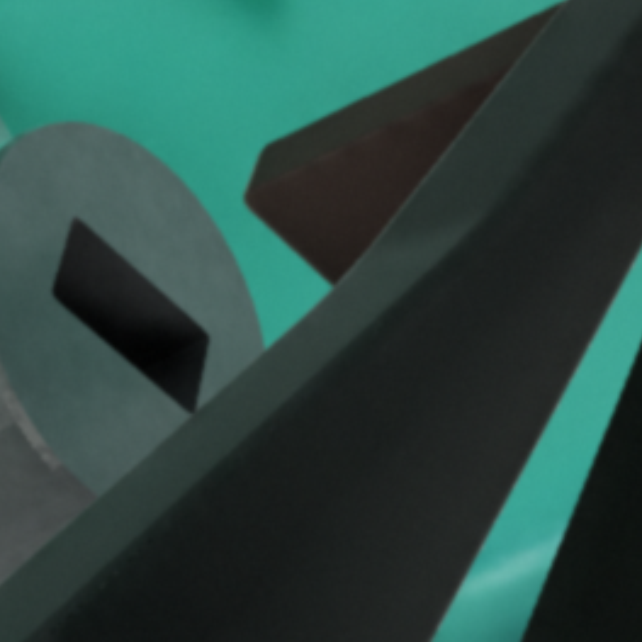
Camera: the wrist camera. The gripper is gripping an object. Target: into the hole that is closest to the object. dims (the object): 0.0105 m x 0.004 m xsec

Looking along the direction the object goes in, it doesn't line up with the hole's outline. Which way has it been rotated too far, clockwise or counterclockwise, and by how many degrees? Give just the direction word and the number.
clockwise 2
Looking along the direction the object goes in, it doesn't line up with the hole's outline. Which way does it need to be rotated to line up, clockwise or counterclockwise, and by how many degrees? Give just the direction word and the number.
counterclockwise 2
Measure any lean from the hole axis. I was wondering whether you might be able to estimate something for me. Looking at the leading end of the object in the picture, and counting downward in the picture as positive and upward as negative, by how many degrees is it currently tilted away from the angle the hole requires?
-2°
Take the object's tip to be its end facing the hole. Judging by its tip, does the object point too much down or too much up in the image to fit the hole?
up
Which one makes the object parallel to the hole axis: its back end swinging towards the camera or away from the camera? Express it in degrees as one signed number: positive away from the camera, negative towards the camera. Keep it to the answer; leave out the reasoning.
8
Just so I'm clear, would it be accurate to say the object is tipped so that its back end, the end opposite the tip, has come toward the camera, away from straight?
Yes
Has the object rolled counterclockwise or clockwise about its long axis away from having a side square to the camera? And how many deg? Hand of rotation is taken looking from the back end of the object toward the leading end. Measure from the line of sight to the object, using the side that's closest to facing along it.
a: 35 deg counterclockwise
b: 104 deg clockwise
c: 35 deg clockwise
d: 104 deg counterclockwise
a
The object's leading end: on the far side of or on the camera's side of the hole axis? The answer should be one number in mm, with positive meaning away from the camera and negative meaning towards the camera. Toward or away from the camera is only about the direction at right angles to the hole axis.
-0.3
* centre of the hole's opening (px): (134, 315)
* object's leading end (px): (294, 229)
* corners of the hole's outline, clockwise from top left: (73, 213), (210, 334), (193, 417), (50, 295)
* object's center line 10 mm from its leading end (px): (420, 171)
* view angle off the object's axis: 52 deg
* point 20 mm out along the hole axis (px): (394, 179)
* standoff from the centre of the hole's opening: 12.7 mm
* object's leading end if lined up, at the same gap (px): (297, 229)
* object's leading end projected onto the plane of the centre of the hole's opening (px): (130, 315)
